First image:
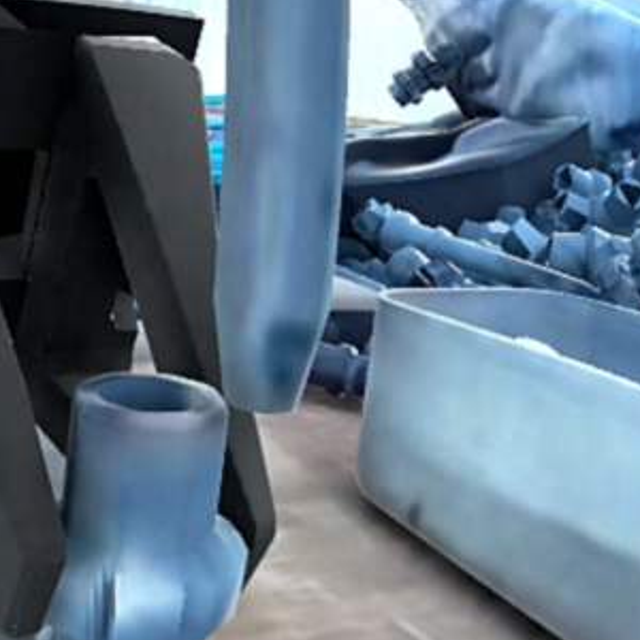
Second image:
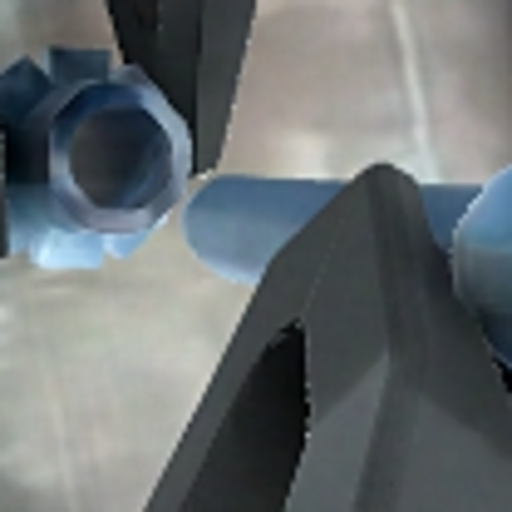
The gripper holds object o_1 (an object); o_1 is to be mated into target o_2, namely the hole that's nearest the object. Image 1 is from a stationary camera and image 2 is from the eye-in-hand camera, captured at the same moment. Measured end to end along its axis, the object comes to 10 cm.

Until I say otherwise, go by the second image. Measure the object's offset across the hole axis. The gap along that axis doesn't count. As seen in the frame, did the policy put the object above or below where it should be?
Below

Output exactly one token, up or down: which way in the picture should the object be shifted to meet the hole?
up

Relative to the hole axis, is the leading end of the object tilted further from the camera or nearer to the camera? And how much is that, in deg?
0°

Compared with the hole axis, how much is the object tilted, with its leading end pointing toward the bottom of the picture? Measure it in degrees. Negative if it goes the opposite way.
-1

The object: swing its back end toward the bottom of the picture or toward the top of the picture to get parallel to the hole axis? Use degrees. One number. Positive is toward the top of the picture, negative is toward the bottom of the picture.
1

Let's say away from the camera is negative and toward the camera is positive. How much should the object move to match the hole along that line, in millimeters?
+9.0 mm

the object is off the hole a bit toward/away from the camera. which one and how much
away, 9.0 mm
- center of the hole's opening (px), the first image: (150, 394)
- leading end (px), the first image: (261, 401)
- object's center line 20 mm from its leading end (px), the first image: (281, 176)
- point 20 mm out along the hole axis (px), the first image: (165, 182)
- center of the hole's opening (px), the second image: (120, 157)
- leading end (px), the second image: (211, 221)
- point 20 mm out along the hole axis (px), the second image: (184, 156)
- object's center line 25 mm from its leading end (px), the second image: (301, 232)
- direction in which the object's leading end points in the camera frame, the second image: [-0.33, 0.02, 0.94]
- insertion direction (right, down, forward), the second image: [-0.33, 0.03, 0.94]
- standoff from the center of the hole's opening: 1.4 mm
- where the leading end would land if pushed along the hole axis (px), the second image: (207, 221)
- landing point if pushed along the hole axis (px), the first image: (259, 415)
